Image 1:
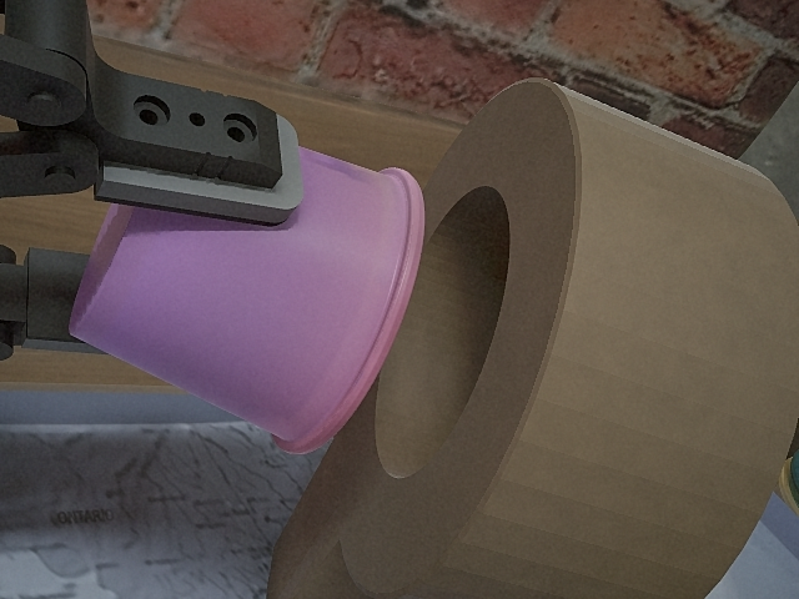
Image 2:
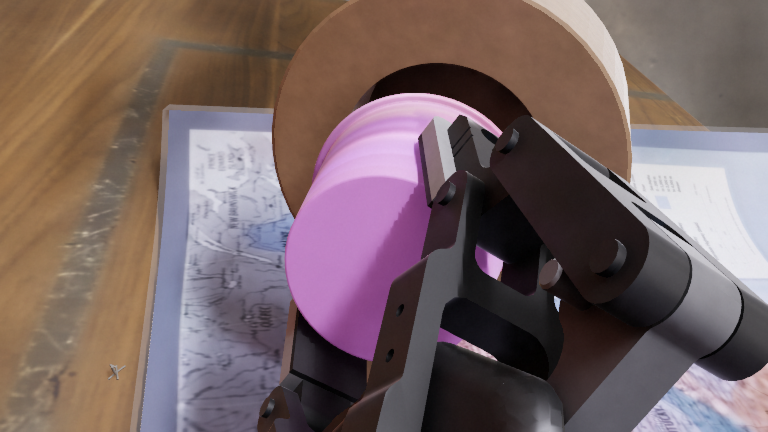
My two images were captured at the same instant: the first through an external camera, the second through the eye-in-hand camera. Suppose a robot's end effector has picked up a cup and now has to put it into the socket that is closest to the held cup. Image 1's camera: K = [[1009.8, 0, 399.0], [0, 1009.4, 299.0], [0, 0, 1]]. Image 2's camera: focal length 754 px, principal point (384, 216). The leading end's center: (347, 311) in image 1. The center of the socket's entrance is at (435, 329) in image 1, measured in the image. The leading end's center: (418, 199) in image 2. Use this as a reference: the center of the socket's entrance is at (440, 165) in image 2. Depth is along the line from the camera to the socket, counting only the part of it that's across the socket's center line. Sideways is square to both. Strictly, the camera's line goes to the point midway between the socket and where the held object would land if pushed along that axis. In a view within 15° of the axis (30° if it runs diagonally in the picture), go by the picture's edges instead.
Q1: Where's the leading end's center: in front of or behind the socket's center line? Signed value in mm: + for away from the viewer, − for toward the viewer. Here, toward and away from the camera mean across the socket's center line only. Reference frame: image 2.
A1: 5

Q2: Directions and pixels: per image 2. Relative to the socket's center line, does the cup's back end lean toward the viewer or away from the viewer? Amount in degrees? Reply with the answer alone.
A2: toward, 6 deg

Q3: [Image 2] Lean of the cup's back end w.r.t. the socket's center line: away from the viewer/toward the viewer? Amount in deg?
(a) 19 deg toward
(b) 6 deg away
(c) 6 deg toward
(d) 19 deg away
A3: c

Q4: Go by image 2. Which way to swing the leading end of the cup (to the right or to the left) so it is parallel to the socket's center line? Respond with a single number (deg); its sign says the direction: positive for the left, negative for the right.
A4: -1

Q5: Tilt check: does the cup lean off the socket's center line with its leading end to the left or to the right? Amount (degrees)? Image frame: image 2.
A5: left, 1 deg
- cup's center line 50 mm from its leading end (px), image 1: (135, 224)
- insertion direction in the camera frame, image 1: [0.91, 0.31, 0.28]
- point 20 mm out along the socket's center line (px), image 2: (428, 190)
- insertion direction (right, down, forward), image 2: [0.26, -0.44, 0.86]
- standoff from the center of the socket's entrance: 20 mm
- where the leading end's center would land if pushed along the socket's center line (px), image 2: (431, 174)
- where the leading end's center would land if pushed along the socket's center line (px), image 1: (427, 337)

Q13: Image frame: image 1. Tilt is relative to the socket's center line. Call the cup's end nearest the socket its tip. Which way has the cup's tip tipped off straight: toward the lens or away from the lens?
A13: Away from the lens, by 5°.

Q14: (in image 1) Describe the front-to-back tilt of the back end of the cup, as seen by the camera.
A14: Leaning toward the camera

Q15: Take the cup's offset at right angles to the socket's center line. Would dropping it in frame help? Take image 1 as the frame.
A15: No

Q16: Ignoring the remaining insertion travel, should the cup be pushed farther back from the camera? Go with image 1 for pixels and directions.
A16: No.
